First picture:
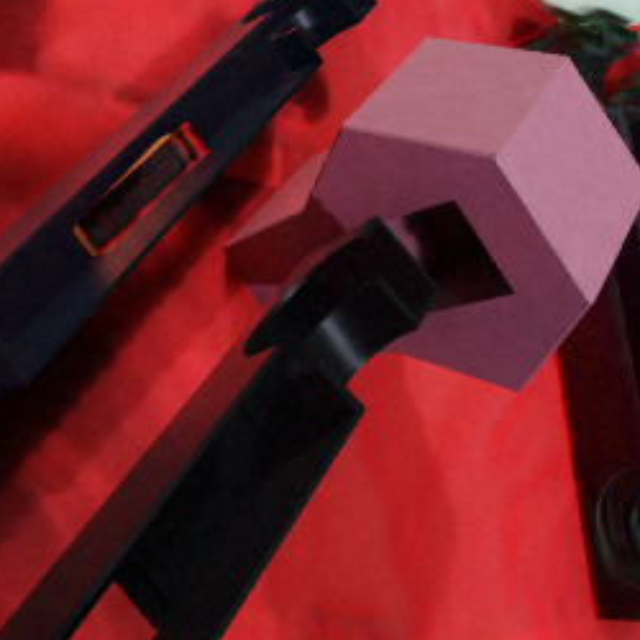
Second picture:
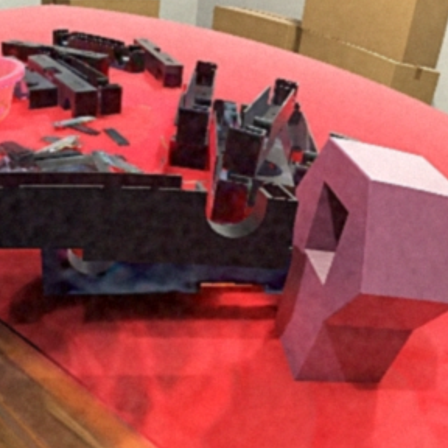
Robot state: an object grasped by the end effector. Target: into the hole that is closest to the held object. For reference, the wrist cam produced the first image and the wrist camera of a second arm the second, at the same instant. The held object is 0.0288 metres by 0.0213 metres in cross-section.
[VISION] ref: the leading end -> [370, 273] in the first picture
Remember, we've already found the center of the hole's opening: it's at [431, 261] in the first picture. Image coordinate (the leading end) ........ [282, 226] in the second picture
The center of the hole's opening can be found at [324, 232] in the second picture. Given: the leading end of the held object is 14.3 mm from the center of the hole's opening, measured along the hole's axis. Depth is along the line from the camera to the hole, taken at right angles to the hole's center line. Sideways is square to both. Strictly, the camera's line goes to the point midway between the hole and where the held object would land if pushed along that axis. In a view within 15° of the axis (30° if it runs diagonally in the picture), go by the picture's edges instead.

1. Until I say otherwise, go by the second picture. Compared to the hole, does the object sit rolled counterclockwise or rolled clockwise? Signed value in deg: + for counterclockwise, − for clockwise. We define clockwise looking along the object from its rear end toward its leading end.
+9
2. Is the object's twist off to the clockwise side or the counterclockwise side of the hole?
counterclockwise
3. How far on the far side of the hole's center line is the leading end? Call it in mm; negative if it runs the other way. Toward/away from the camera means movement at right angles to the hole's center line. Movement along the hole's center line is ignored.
+9.3
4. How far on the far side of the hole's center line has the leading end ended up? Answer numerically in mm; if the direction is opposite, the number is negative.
+9.3
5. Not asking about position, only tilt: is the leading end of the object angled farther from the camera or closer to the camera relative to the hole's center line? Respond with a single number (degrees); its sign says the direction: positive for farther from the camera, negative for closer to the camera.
+1
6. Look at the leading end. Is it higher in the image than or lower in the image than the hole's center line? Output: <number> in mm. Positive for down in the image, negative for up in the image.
-0.5
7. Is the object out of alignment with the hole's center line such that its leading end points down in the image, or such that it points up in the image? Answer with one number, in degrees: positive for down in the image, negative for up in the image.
0
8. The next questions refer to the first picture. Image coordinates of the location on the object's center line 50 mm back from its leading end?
[246, 443]
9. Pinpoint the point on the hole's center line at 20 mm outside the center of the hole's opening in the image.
[391, 317]
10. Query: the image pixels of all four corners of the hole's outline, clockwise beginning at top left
[353, 231], [453, 199], [515, 293], [410, 317]
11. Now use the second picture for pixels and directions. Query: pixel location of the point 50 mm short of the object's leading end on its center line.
[158, 217]
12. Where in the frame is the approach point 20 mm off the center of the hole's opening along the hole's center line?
[277, 227]
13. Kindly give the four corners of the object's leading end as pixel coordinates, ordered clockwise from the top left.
[280, 184], [299, 201], [284, 270], [268, 248]
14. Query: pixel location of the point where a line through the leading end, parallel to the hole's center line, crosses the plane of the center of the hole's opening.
[315, 229]
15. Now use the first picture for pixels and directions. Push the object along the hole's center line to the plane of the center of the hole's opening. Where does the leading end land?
[399, 235]
